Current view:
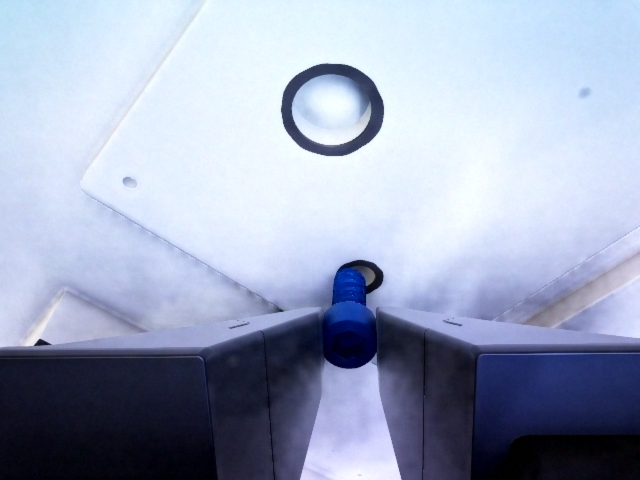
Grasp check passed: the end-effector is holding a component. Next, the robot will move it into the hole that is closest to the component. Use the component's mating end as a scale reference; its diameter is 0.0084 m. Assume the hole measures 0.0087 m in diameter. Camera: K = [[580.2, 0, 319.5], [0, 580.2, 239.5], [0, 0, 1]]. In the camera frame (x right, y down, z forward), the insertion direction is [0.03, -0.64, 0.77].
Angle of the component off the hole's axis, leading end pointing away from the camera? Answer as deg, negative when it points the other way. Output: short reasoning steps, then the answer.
If it were straight, the component would be seen about 44° from end-on
It's seen about 27° from end-on
Its back end leans 44 - 27 = 17° nearer to the camera, so its leading end points further from the camera
Final answer: 17
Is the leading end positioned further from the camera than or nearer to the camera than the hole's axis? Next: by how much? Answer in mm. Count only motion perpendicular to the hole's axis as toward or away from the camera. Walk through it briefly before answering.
Leading end at (349, 281), hole at (359, 277)
Gap along the axis ≈ 3.8 mm
Pushed straight in, it lands at (349, 271)
Its miss has a component of 6.4 px nearer to the camera
Scale that way ≈ 2.75 px/mm
Offset = 6.4 / 2.75 = 2.3 mm
Final answer: 2.3 mm nearer
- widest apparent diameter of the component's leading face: 32 px
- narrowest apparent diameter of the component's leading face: 28 px
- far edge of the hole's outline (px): (359, 289)
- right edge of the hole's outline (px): (375, 277)
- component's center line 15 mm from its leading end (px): (349, 311)
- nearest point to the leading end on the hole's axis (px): (359, 287)
